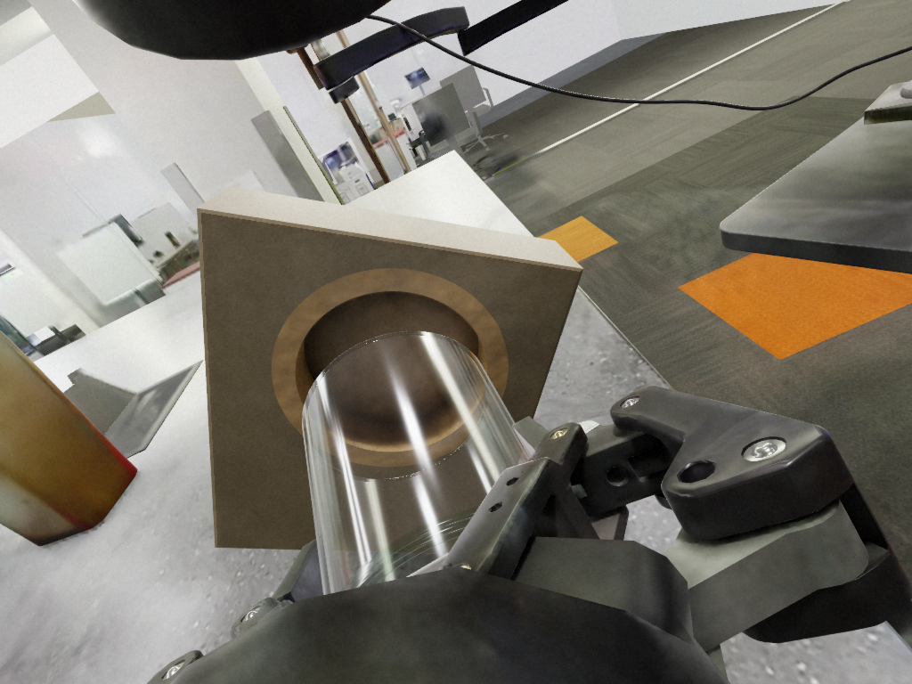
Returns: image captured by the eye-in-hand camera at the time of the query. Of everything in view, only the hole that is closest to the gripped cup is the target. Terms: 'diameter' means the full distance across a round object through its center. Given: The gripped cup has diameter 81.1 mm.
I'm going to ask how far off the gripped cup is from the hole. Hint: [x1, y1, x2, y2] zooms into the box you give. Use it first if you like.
[220, 260, 580, 620]
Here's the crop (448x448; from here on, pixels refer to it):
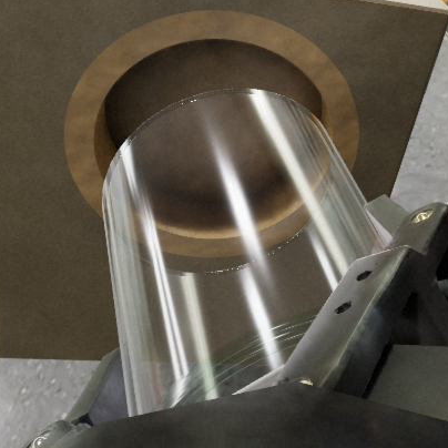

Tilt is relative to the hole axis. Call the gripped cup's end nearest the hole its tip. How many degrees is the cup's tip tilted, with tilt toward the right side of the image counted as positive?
-11.4°

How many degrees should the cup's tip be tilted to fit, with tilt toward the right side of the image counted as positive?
11.4°

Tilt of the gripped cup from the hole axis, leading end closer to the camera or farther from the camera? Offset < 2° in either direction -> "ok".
closer

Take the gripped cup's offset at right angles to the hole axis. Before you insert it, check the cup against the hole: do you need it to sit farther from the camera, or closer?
Closer

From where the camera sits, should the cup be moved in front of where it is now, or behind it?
in front

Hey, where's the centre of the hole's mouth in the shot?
(216, 148)

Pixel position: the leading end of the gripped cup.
(224, 188)

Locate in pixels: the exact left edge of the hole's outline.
(94, 151)

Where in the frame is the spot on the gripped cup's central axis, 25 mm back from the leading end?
(241, 238)

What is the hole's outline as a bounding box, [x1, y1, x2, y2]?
[93, 39, 332, 238]

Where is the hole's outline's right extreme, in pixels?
(332, 144)

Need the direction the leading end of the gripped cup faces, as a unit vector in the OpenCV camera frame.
[-0.31, -0.51, 0.80]

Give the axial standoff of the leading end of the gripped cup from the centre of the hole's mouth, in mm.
9

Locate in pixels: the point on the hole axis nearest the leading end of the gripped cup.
(216, 162)

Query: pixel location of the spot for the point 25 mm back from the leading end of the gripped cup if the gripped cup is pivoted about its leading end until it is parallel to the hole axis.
(225, 236)

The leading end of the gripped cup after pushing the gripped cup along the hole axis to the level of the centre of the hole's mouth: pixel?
(223, 173)
